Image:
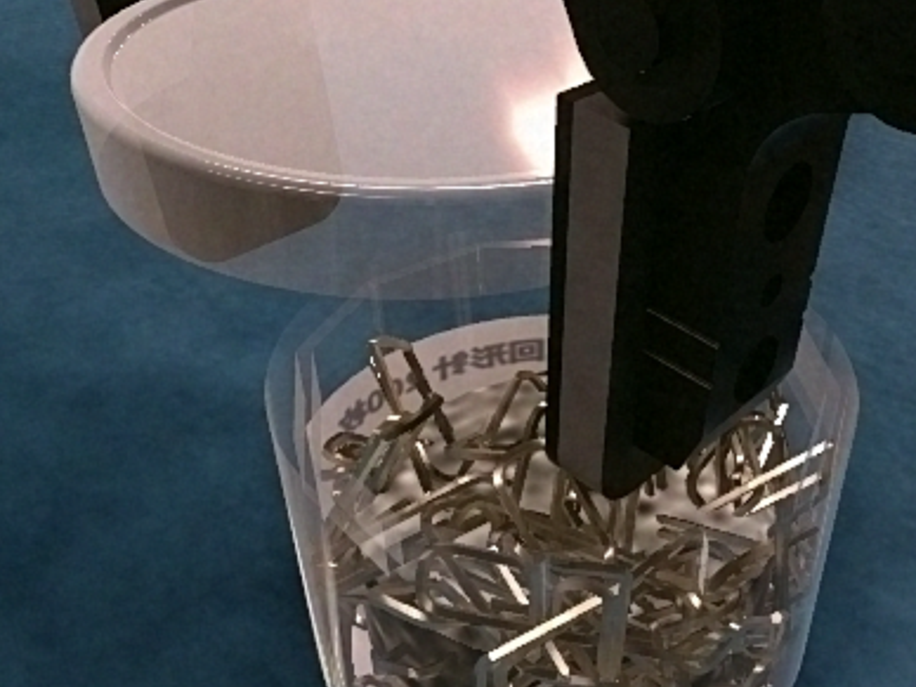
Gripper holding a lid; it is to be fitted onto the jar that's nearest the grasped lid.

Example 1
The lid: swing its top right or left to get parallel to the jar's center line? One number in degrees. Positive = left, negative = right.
0

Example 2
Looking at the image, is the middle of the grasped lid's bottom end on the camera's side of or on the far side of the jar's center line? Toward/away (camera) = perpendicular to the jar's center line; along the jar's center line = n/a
far side

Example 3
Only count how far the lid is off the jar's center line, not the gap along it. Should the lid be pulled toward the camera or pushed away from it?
pulled

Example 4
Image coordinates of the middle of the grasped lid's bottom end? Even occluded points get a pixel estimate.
(429, 142)

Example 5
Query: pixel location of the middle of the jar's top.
(574, 370)

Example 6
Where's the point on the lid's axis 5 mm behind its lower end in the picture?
(425, 92)

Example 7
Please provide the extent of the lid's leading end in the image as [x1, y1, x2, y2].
[98, 38, 721, 298]

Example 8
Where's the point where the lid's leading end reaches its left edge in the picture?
(106, 137)

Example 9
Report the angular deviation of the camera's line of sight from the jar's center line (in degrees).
54

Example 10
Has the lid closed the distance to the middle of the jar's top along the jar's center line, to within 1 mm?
no

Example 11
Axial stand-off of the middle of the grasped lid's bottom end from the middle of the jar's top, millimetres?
13 mm

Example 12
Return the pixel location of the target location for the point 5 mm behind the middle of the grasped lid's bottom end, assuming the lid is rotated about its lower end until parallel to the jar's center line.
(425, 92)

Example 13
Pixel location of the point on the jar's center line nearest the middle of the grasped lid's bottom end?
(576, 244)

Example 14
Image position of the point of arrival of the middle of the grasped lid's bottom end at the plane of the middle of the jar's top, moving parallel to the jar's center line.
(439, 263)

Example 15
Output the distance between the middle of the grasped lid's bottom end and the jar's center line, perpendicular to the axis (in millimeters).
23
